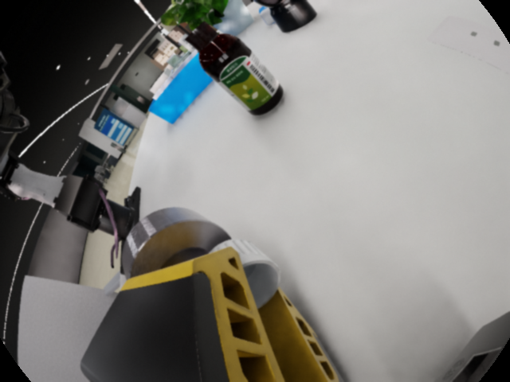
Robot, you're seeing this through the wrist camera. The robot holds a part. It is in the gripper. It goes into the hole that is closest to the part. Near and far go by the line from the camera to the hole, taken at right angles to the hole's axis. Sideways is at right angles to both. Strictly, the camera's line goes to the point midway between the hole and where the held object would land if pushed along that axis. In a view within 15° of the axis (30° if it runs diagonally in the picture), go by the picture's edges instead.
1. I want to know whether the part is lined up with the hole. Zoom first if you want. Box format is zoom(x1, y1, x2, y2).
zoom(120, 130, 340, 350)
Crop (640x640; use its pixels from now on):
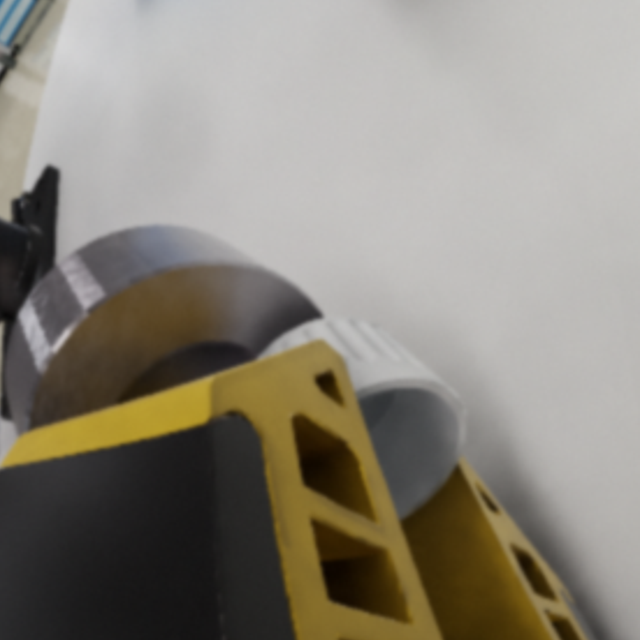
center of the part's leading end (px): [322, 390]
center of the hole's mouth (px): [200, 429]
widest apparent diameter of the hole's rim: 189 px
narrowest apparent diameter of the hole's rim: 150 px
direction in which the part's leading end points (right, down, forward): [-0.47, -0.25, 0.85]
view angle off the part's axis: 41 deg
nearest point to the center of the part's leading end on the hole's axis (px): [212, 442]
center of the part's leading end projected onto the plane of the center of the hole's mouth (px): [308, 379]
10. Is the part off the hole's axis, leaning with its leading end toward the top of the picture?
yes
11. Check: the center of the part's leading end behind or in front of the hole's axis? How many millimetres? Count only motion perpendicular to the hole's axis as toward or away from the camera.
behind, 10 mm
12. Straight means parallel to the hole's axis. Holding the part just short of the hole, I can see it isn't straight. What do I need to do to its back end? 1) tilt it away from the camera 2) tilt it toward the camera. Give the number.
1
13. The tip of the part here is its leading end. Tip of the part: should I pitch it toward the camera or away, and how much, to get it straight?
Toward, 5°
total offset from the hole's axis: 21 mm
